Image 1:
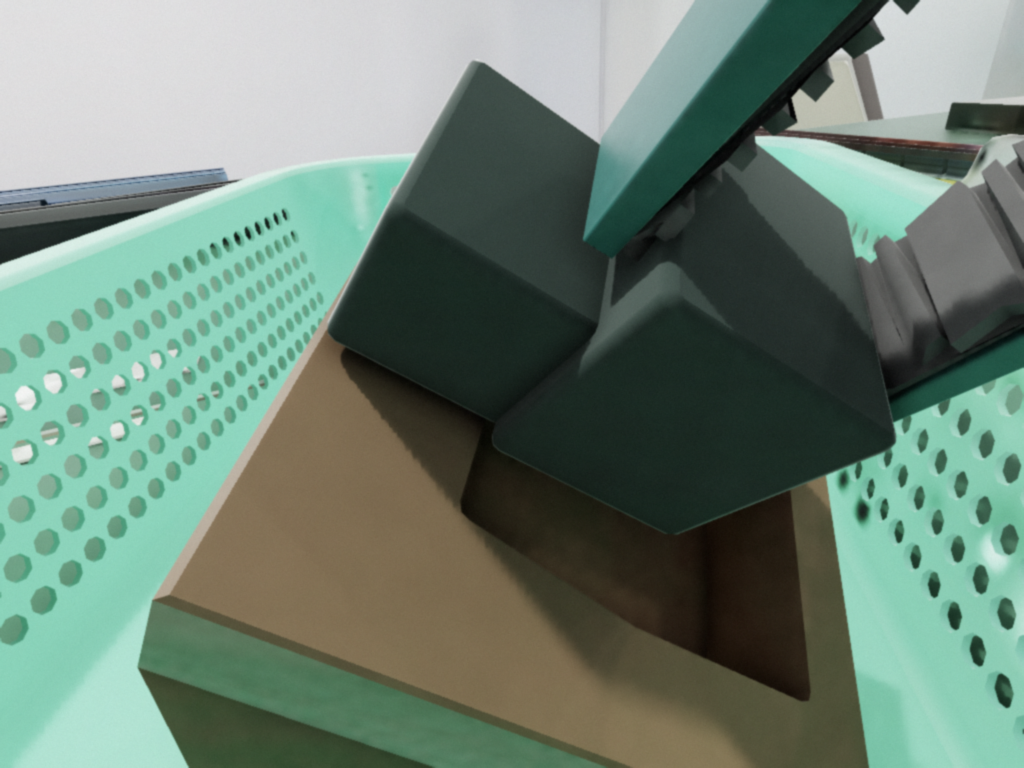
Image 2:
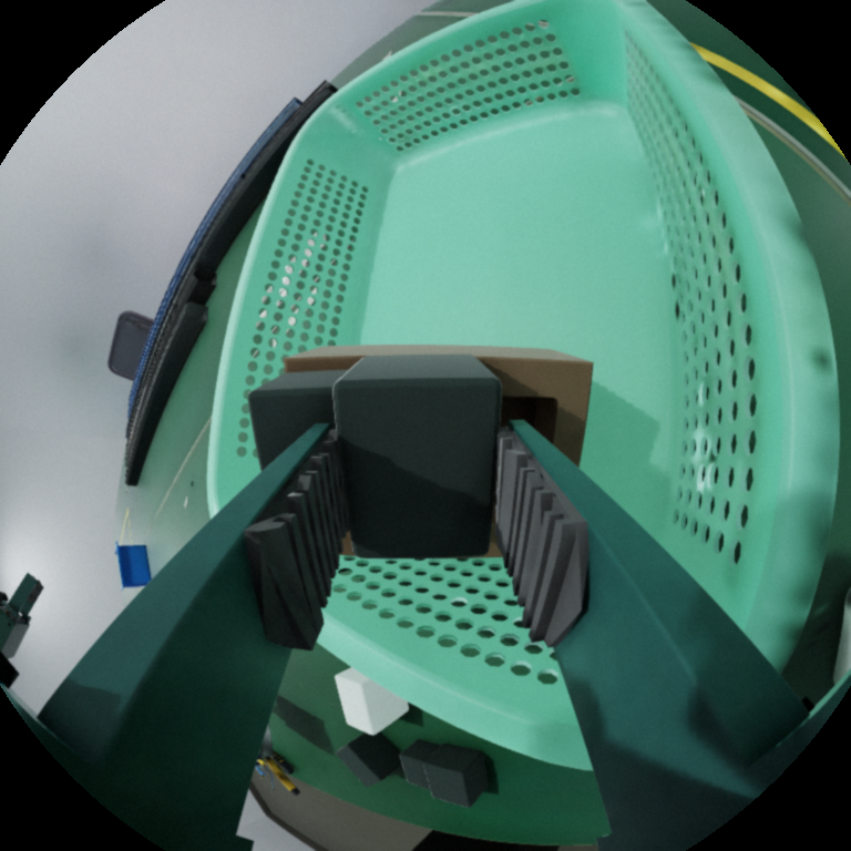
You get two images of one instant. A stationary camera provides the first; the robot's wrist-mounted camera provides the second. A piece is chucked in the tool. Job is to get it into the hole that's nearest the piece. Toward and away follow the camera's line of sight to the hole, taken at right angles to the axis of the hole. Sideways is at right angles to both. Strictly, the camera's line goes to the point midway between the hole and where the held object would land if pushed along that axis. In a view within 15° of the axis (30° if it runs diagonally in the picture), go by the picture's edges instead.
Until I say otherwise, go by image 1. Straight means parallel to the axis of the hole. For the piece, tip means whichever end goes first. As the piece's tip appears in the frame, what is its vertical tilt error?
Tip tilted up

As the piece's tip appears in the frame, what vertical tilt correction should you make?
Tip tilted down

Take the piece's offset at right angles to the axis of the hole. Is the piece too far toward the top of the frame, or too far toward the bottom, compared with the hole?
Too far toward the top

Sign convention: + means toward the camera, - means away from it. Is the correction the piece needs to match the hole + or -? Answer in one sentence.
The correction is -.

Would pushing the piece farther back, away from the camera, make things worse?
No

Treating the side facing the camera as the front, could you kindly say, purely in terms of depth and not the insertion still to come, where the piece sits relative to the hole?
In front of it
